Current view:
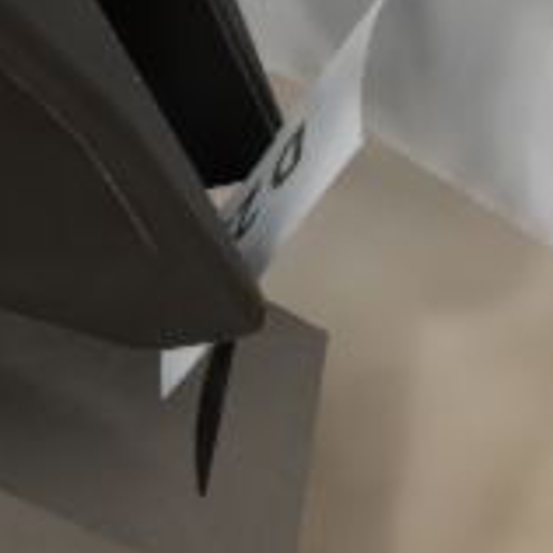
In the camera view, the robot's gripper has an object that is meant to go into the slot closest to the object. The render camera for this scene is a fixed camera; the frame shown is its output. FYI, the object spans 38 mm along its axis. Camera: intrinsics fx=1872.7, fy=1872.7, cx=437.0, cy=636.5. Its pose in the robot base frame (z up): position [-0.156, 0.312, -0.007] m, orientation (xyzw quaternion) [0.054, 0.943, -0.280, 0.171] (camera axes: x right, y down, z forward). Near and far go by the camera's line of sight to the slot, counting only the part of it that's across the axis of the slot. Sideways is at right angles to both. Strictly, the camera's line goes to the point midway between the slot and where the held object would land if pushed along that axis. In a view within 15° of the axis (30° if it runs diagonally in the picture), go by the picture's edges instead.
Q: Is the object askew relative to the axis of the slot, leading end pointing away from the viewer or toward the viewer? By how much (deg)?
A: away, 2°
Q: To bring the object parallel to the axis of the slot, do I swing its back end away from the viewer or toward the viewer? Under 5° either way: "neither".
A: neither
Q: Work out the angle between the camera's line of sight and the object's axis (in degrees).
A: 43°
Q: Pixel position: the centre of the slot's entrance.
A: [210, 408]
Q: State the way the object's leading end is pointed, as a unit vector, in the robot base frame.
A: [0.78, -0.07, -0.62]
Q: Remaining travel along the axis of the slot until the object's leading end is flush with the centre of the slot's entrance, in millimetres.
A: 3 mm
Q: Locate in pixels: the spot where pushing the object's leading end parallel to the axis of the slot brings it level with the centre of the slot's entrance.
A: [153, 336]
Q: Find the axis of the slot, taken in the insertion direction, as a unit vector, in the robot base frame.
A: [0.85, -0.09, -0.52]
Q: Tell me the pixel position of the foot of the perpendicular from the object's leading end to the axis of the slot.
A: [224, 395]
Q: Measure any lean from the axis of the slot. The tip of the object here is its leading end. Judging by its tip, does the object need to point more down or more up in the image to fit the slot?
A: up
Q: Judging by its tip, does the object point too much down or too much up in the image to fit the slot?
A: down
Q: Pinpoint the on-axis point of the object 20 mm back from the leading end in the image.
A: [264, 193]
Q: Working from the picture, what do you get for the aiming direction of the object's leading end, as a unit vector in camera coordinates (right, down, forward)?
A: [-0.52, 0.42, 0.75]
